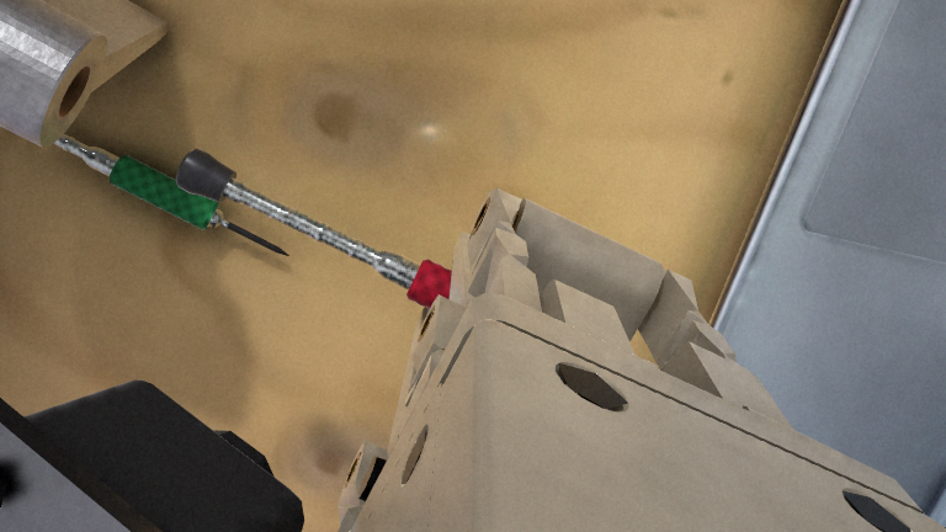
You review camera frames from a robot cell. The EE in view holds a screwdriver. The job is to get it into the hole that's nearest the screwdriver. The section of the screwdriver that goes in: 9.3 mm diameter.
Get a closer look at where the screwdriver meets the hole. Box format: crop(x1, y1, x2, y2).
crop(0, 0, 480, 480)
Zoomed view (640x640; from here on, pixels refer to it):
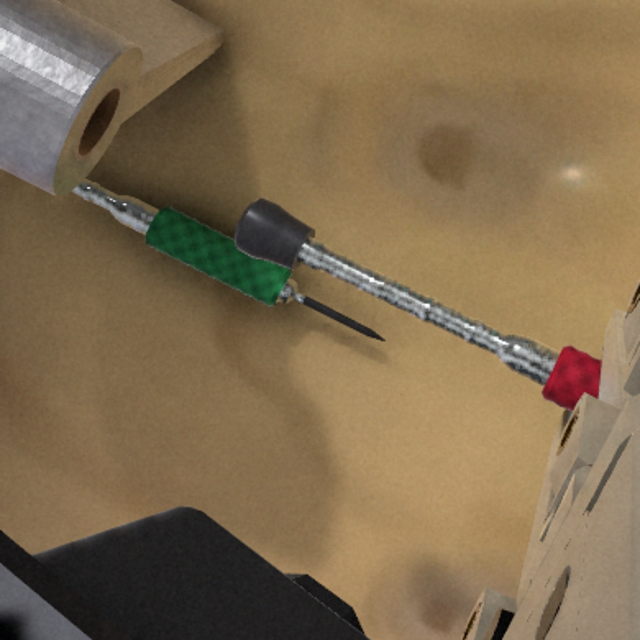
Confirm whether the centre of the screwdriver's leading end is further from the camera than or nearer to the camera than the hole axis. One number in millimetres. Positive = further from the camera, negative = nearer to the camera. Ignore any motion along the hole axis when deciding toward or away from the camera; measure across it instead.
-7.2
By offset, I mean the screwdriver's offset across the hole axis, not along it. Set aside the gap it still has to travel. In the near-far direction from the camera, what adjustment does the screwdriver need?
Move it farther from the camera.
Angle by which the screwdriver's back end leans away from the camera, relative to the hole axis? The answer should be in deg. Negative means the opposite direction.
-11
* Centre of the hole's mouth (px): [99, 122]
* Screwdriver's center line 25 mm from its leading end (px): [389, 290]
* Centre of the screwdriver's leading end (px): [246, 221]
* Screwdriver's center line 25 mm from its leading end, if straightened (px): [388, 296]
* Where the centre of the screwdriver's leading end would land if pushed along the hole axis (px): [79, 134]
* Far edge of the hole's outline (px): [107, 126]
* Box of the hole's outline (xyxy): [78, 88, 119, 155]
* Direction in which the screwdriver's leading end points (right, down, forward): [-0.90, -0.44, -0.06]
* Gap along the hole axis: 27.3 mm
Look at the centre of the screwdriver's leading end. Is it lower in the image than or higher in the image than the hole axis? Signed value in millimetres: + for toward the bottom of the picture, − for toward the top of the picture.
3.1
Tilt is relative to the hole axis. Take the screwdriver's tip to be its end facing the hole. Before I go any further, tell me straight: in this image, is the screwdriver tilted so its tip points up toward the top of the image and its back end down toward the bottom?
No
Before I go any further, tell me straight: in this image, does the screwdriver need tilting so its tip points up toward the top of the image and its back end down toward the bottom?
Yes
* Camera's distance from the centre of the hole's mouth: 20.0 cm
